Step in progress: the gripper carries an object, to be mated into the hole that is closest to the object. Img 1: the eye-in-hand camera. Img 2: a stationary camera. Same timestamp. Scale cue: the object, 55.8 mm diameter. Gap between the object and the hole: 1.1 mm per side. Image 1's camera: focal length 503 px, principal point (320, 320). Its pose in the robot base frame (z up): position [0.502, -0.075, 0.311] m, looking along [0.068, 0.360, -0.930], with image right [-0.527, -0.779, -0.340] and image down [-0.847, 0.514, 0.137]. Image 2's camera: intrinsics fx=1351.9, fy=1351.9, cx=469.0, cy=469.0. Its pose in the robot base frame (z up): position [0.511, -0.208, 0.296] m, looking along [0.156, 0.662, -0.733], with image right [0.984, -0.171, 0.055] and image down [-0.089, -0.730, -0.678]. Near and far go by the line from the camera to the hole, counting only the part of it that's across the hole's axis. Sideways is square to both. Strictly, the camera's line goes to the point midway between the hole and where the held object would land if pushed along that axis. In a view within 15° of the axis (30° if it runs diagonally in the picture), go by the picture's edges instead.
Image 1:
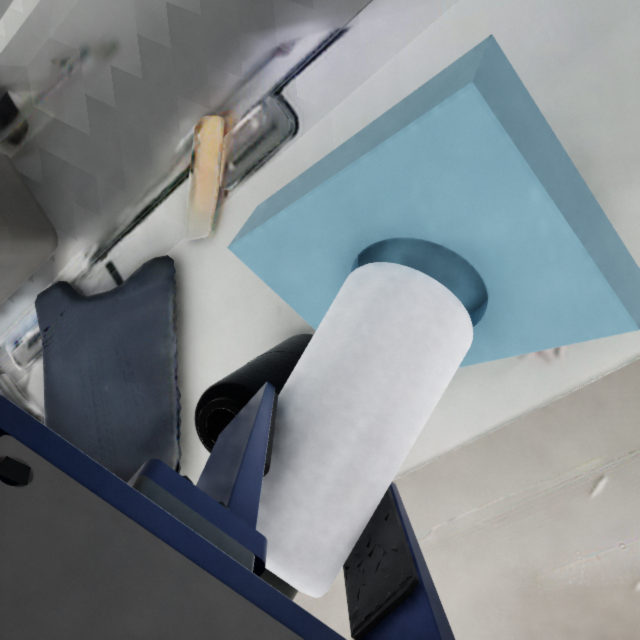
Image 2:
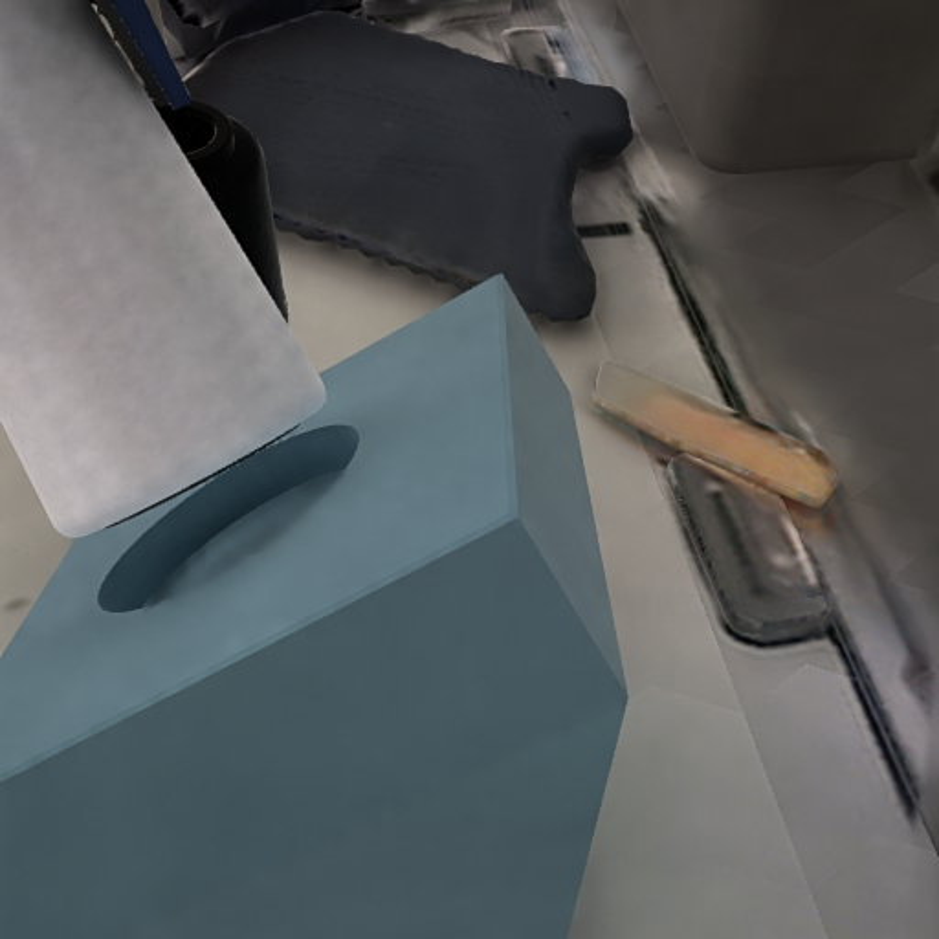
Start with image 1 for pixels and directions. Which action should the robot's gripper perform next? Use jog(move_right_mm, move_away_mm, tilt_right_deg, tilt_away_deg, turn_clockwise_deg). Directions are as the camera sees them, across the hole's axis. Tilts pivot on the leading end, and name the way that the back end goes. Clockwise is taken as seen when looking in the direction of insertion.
jog(0.1, 0.4, 9, -8, 0)
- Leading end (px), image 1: (410, 307)
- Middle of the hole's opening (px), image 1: (415, 292)
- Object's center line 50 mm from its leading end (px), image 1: (351, 407)
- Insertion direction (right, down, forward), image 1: [0.36, -0.73, 0.58]
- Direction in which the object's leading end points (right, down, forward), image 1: [0.51, -0.75, 0.43]
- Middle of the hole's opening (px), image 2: (228, 513)
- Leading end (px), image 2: (202, 474)
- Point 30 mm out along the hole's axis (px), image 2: (137, 382)
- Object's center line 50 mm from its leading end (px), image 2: (69, 233)
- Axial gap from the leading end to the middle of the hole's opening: 9 mm
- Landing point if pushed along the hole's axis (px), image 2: (229, 513)
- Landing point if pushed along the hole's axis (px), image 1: (415, 291)
